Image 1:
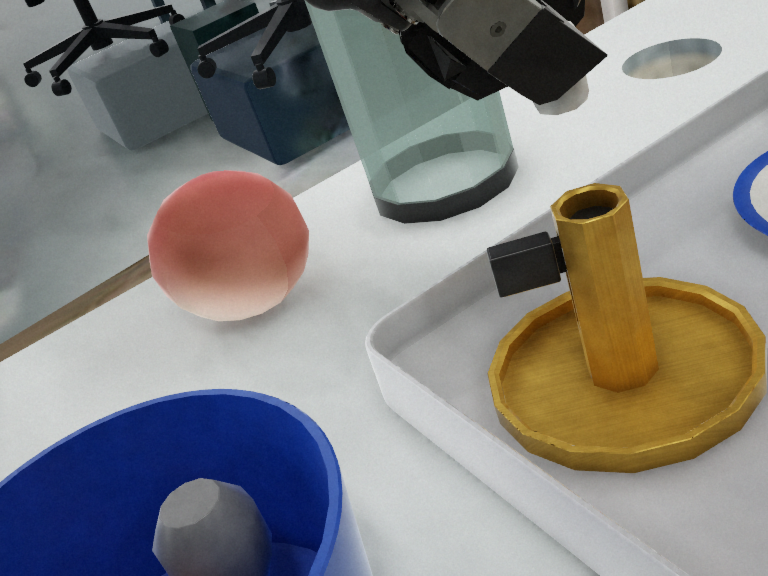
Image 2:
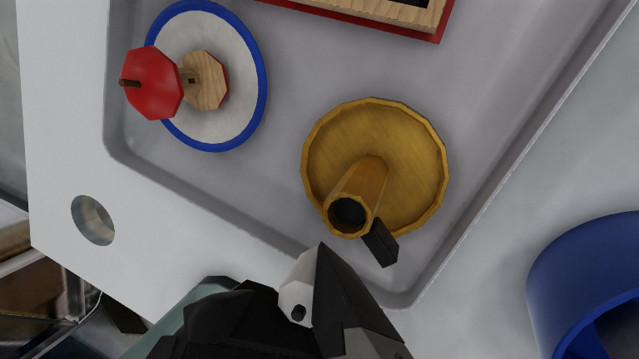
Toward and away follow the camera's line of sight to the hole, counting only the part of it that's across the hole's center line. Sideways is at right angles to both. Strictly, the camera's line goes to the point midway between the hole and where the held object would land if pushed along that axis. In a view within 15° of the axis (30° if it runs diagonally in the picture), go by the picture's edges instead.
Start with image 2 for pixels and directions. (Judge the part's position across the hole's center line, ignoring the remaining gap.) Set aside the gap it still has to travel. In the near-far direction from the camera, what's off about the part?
It's too far from the camera.
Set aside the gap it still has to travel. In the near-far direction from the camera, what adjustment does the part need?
Move it nearer the camera.
